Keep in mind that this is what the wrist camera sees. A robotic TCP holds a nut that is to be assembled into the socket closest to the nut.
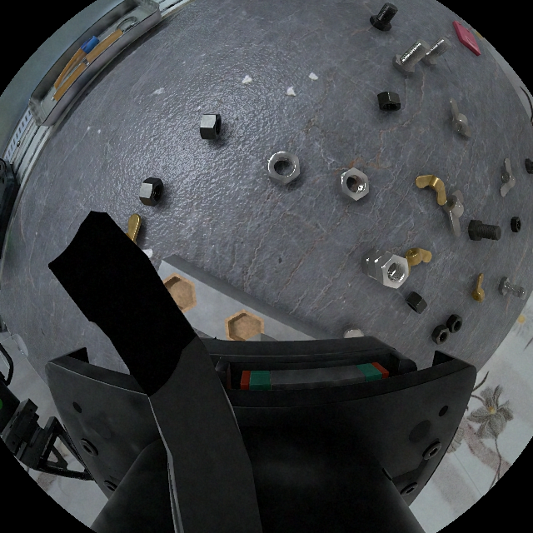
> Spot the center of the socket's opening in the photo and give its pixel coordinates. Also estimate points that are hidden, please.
(244, 329)
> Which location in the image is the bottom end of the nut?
(261, 350)
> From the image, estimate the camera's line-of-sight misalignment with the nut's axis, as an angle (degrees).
32.4°
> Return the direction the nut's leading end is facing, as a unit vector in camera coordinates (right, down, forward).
[-0.01, -0.18, 0.98]
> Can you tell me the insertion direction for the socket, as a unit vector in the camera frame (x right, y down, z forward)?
[-0.01, -0.21, 0.98]
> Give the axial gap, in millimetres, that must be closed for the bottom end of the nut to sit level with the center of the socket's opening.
30.3 mm
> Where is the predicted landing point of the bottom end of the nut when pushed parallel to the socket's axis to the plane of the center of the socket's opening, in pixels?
(261, 328)
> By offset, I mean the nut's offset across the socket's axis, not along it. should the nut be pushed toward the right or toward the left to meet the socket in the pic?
toward the left
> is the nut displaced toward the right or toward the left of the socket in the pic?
toward the right
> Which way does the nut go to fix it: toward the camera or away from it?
Away from the camera, 3.0 mm.
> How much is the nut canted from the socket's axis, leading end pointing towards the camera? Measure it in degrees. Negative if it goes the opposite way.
-1.9
